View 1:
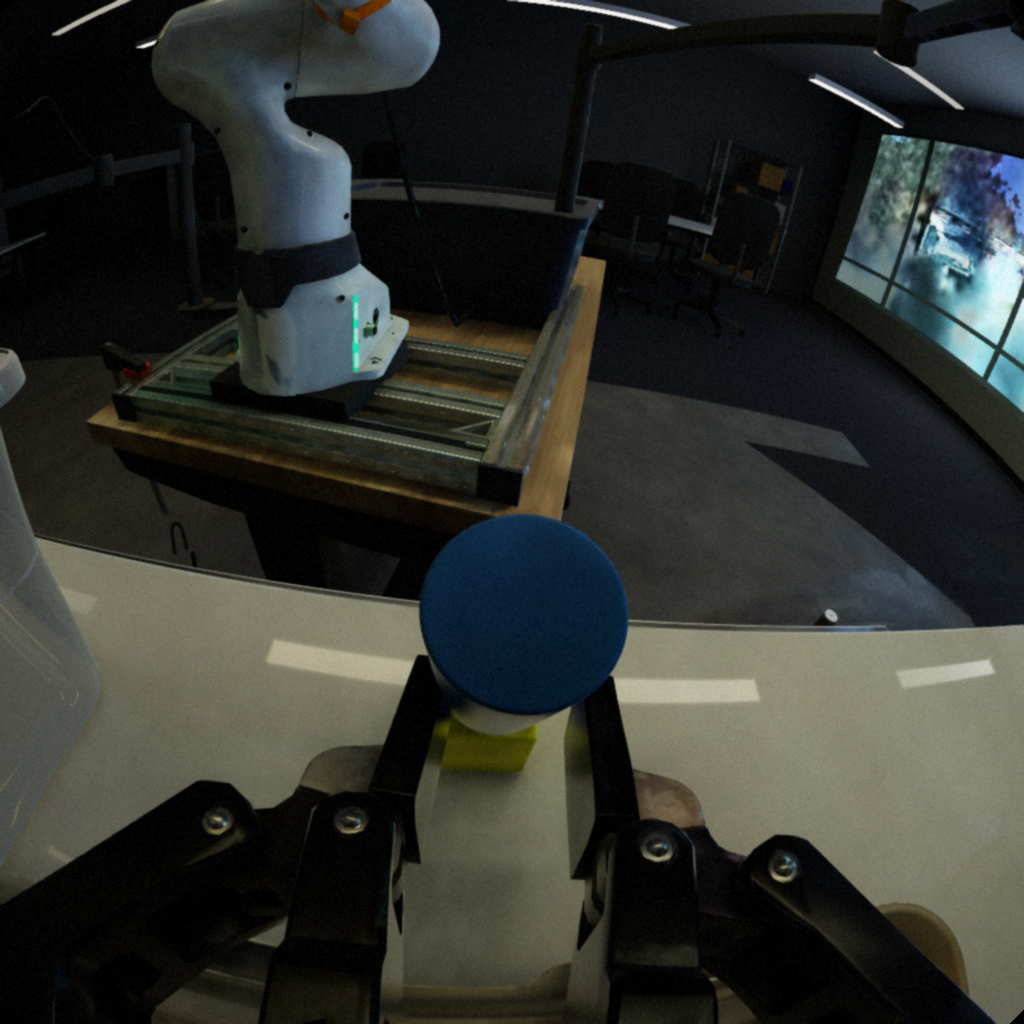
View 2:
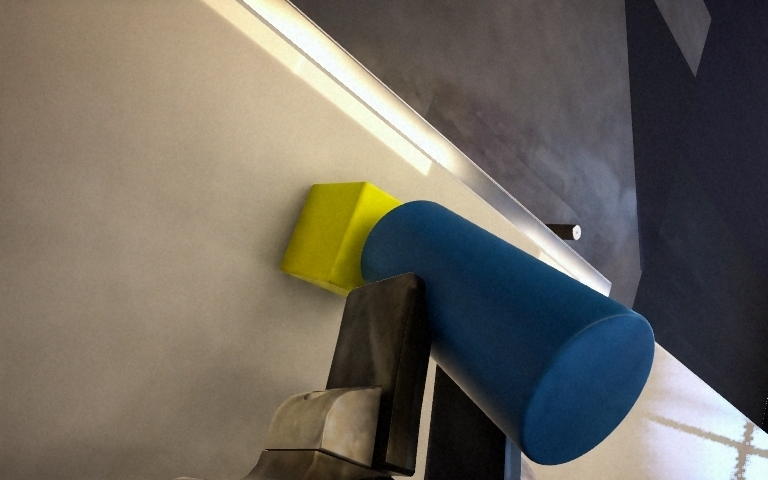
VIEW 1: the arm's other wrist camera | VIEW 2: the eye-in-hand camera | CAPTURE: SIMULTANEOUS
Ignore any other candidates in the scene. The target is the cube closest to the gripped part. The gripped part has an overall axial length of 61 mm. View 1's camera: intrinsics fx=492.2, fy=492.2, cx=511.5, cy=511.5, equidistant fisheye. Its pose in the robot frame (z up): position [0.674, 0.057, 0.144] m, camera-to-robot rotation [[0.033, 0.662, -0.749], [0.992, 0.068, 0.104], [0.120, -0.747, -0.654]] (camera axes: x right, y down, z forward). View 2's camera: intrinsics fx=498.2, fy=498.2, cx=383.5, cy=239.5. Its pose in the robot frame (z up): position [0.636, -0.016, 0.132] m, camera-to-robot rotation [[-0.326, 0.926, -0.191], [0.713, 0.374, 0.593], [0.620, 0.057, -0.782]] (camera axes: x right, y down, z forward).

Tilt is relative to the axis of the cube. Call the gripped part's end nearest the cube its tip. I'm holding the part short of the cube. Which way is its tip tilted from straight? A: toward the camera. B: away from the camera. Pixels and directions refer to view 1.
B

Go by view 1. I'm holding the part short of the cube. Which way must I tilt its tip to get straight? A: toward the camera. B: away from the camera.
A

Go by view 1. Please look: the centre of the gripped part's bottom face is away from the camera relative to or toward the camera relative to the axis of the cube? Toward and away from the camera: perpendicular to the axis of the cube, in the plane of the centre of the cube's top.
Away

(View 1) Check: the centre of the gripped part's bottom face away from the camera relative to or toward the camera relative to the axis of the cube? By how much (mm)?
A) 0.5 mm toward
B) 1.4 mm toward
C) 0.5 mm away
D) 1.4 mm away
D
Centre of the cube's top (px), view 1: (482, 689)
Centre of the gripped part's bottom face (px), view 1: (497, 677)
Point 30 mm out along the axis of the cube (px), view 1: (492, 625)
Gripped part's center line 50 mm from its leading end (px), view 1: (522, 629)
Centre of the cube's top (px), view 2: (387, 250)
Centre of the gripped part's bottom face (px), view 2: (411, 253)
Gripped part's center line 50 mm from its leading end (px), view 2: (547, 360)
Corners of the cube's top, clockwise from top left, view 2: (366, 179), (437, 222), (406, 315), (328, 282)
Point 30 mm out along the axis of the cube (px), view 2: (472, 259)
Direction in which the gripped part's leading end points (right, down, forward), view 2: [-0.45, -0.37, 0.81]
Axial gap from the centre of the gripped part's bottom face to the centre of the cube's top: 5.7 mm
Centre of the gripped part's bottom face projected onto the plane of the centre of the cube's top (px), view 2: (397, 251)
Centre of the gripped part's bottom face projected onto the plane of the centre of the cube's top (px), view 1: (495, 687)

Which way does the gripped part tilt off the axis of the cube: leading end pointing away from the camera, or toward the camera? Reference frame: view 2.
Away

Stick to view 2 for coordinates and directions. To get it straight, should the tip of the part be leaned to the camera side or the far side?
Lean it 7° to the camera side.
